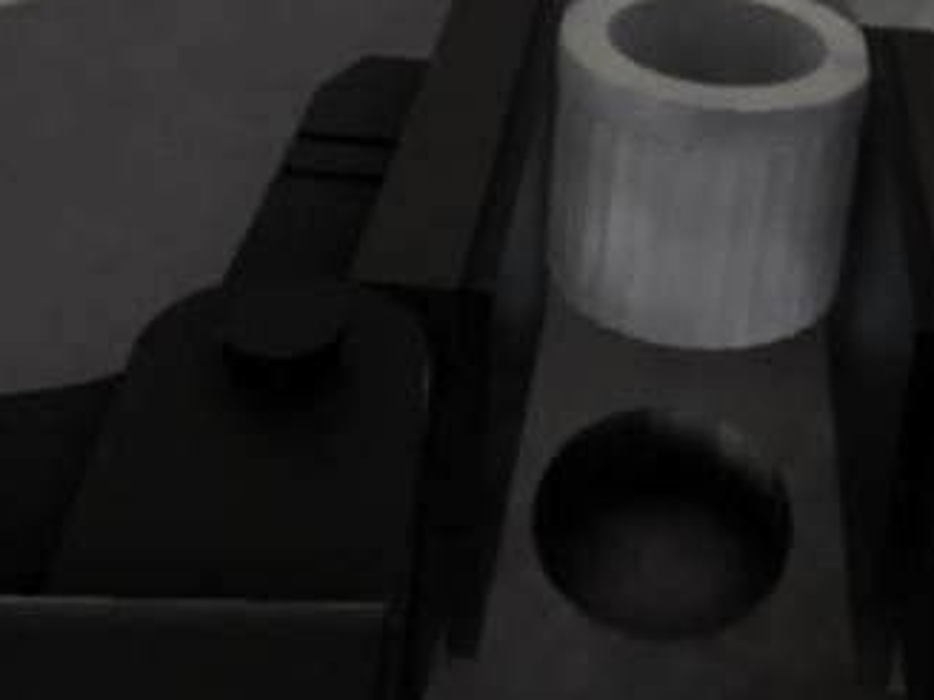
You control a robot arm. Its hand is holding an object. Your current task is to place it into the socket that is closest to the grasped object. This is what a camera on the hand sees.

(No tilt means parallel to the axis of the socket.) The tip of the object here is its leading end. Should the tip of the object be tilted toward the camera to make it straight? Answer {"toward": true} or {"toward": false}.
{"toward": false}
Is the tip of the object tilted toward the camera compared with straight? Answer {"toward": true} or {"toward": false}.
{"toward": true}
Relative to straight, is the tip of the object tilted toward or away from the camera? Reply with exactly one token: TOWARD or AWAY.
TOWARD
